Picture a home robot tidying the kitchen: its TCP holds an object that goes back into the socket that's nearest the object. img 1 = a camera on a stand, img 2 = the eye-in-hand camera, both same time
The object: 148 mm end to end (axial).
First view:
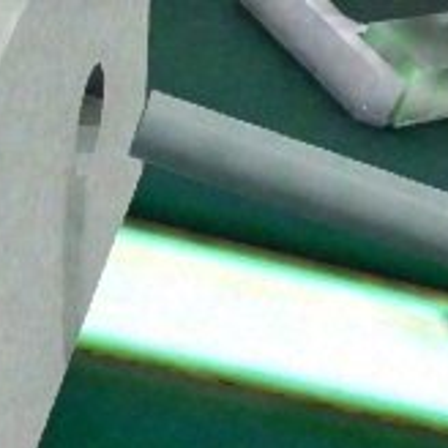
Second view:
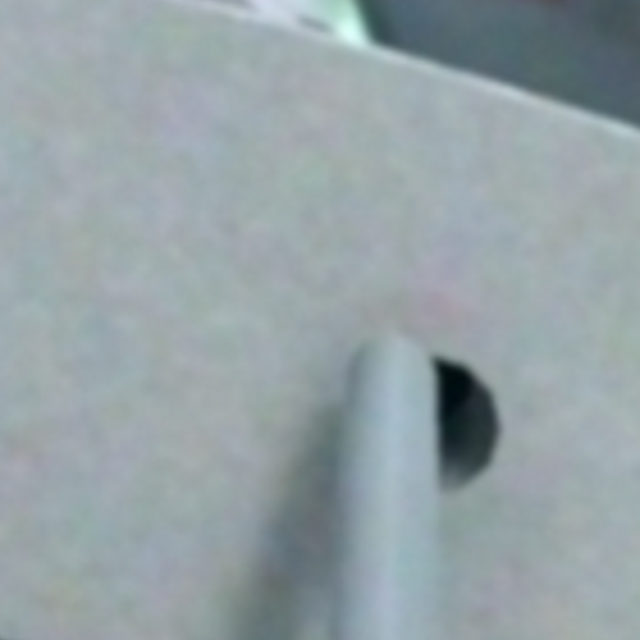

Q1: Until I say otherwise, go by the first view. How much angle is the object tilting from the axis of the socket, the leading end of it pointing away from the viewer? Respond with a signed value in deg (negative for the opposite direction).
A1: -14

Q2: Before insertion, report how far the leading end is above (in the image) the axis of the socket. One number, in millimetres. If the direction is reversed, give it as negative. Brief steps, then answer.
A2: Leading end at (139, 123), socket at (89, 120)
Gap along the axis ≈ 6.9 mm
Pushed straight in, it lands at (77, 114)
Its miss has a component of 4.4 px toward the top of the picture
Scale that way ≈ 9.72 px/mm
Offset = 4.4 / 9.72 = 0.5 mm
=> 0.5

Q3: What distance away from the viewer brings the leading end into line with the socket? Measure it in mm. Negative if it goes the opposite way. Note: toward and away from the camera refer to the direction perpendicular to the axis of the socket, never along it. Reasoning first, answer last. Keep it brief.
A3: Leading end at (139, 123), socket at (89, 120)
Gap along the axis ≈ 6.9 mm
Pushed straight in, it lands at (77, 114)
Its miss has a component of 12.8 px toward the viewer
Scale that way ≈ 1.96 px/mm
Offset = 12.8 / 1.96 = 6.5 mm
=> 6.5

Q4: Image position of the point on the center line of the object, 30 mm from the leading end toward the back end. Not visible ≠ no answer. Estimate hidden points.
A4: (402, 214)

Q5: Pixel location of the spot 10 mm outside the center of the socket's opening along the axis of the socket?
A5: (177, 132)

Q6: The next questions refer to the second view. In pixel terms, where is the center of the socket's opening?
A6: (427, 426)

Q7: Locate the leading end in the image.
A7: (390, 373)

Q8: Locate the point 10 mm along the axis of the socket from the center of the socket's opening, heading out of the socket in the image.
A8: (432, 452)

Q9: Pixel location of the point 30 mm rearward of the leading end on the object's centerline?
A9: (385, 584)

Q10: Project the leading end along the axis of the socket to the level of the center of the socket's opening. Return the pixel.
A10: (389, 359)
